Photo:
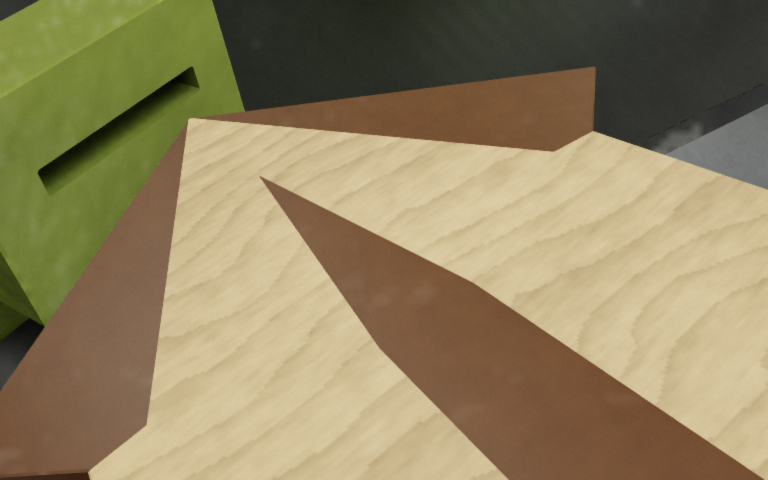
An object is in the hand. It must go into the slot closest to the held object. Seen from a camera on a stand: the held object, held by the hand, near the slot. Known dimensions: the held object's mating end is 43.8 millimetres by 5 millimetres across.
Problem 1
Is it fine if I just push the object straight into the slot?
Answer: Not yet. Tilt the object's tail end 14° up in the image and 8° away from the camera, pivoting on its leading end. Shift the object 0.004 m down in the image and 0.008 m away from the camera. Then slide it straight in.

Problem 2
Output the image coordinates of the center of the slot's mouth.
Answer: [125, 127]

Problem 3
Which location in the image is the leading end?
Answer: [192, 128]

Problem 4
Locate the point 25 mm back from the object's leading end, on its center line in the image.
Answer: [261, 186]

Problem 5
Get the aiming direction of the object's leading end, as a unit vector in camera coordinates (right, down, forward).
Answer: [-0.63, -0.49, 0.60]

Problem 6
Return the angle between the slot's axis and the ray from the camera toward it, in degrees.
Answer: 40

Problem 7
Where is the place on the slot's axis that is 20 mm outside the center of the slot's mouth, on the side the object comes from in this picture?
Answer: [186, 148]

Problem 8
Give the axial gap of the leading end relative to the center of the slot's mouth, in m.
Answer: 0.028

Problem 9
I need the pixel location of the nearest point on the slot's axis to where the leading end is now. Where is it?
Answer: [214, 158]

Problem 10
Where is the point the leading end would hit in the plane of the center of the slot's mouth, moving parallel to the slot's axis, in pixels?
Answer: [101, 99]
